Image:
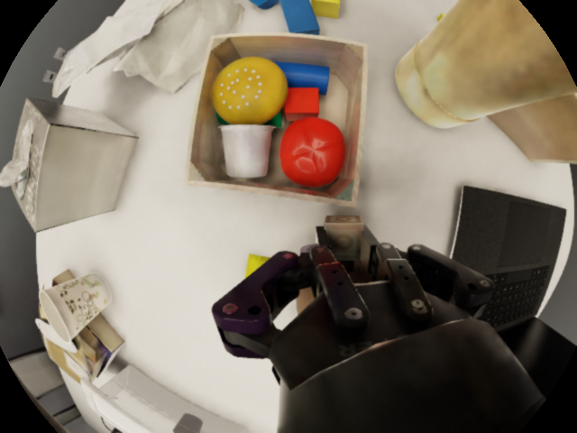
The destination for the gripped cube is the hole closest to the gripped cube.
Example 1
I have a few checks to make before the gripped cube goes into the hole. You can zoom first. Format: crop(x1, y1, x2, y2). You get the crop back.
crop(300, 180, 400, 280)
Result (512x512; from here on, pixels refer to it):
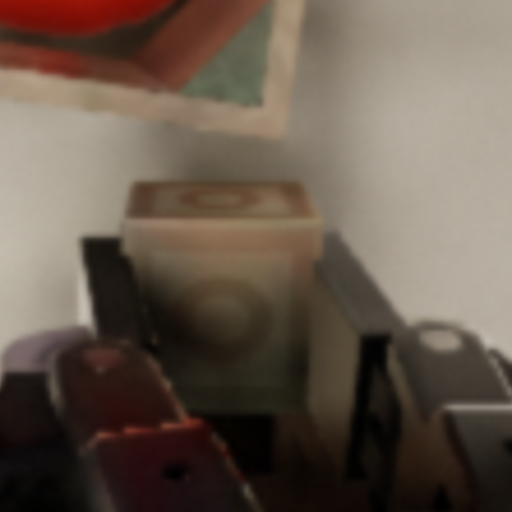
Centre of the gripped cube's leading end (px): x=216, y=378
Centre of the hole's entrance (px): x=198, y=435
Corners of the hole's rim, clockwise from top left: x=98, y=402, x=276, y=396, x=314, y=472, x=106, y=480
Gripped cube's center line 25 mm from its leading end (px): x=219, y=225
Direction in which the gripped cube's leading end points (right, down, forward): [0.04, 0.98, 0.19]
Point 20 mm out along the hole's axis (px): x=201, y=311
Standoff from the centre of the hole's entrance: 6.4 mm
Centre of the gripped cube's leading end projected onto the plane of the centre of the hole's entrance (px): x=215, y=416
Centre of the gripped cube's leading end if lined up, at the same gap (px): x=200, y=397

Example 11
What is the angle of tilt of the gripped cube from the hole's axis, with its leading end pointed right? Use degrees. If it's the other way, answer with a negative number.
0

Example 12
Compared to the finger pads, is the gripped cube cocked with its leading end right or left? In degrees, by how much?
0°

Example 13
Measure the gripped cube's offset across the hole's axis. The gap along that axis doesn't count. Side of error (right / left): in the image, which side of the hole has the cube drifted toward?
Right

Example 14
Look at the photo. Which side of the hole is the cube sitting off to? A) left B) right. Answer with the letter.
B

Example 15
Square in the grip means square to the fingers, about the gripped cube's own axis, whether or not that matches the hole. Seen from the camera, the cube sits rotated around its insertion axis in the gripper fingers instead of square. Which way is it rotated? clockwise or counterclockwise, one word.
clockwise

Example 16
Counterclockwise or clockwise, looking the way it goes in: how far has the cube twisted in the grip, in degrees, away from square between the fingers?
clockwise, 9 degrees

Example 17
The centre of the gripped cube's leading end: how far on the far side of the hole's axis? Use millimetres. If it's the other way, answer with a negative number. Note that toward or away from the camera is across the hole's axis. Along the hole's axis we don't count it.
8.0
